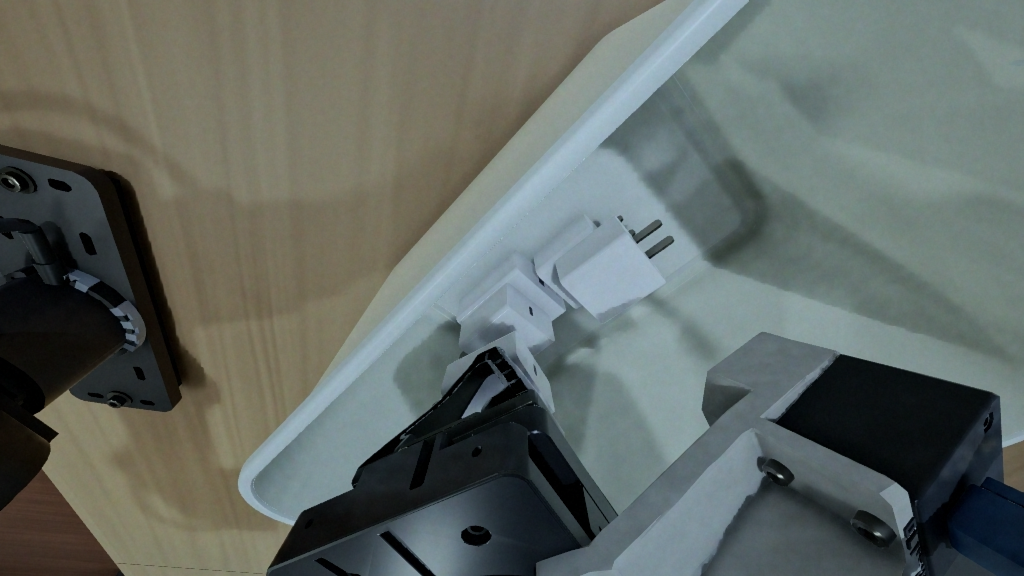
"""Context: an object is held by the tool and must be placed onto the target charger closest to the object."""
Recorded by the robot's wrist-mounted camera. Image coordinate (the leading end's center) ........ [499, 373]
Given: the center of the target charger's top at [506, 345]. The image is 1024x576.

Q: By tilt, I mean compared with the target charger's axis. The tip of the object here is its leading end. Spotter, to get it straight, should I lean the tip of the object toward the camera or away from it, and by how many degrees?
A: Toward the camera, 13°
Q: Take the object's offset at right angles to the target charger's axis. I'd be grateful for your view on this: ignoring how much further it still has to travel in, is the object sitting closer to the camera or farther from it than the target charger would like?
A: farther
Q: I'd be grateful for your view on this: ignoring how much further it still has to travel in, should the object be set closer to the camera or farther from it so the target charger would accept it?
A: closer
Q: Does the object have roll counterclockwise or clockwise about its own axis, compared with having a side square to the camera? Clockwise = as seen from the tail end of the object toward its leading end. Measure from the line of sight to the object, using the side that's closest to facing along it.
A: Counterclockwise
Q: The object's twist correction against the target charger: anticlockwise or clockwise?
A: The twist correction is anticlockwise.
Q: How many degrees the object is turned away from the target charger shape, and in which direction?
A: 16° clockwise
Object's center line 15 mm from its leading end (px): [498, 390]
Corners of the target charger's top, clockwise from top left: [458, 349], [508, 306], [555, 342], [505, 379]
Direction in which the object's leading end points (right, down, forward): [-0.02, -0.35, 0.94]
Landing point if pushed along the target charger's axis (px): [499, 347]
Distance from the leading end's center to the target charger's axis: 4.5 mm
